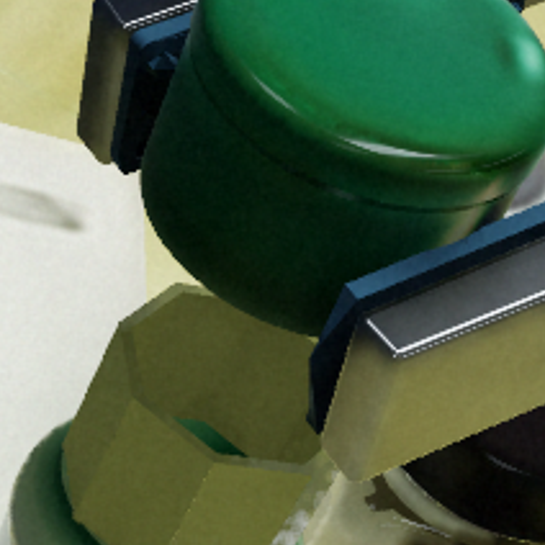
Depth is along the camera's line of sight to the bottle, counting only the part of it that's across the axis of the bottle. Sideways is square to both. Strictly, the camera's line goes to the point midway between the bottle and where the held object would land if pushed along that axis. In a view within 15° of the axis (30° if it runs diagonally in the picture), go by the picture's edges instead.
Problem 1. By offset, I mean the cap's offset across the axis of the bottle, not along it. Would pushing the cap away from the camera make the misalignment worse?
No
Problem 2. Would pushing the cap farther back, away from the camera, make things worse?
No
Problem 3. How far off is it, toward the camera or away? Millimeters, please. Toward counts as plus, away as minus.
+3 mm
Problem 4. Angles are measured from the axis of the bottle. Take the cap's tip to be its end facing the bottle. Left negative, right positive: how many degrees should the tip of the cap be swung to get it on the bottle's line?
-2.5°
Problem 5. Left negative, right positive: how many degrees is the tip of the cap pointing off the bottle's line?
2.5°
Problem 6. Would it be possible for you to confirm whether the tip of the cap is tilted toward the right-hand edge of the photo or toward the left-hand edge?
It is tilted toward the right-hand edge.
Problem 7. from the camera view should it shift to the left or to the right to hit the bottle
to the right
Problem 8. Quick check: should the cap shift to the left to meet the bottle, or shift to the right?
It should shift to the right.
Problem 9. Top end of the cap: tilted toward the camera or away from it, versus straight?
Toward
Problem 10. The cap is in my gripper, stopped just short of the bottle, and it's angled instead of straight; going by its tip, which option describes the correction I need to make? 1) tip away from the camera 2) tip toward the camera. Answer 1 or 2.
2
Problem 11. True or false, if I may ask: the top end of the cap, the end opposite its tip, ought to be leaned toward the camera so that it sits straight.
False
